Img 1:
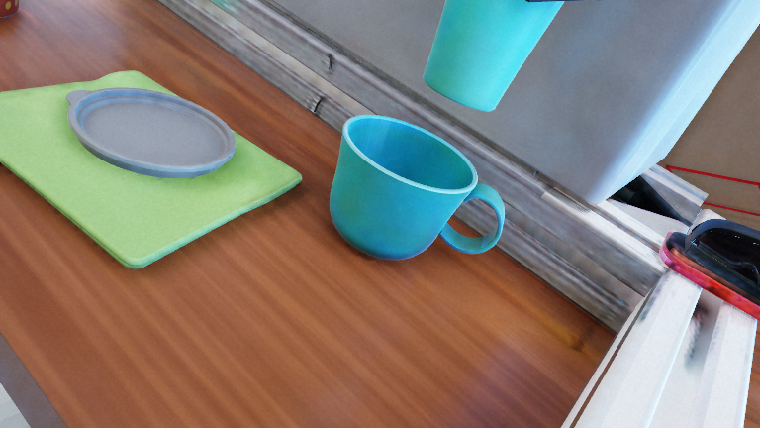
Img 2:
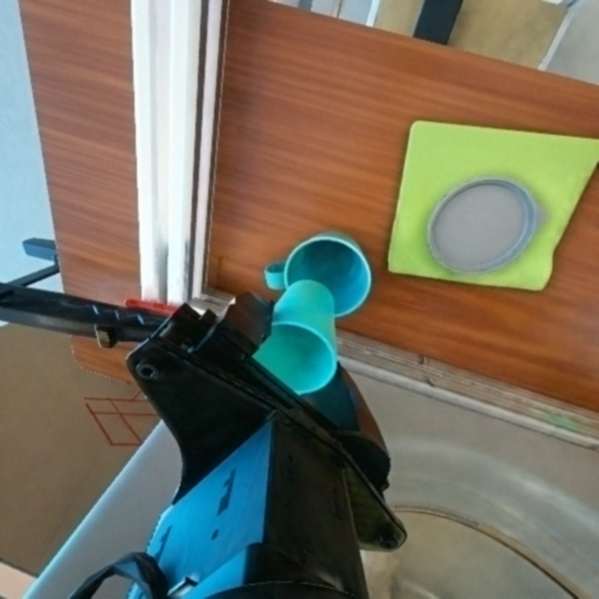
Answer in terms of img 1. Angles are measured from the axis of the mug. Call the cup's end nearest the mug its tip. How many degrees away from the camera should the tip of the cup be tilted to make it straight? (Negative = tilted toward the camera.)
3°

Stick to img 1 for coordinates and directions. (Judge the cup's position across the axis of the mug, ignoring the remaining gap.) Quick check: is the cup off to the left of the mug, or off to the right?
It's off to the right.
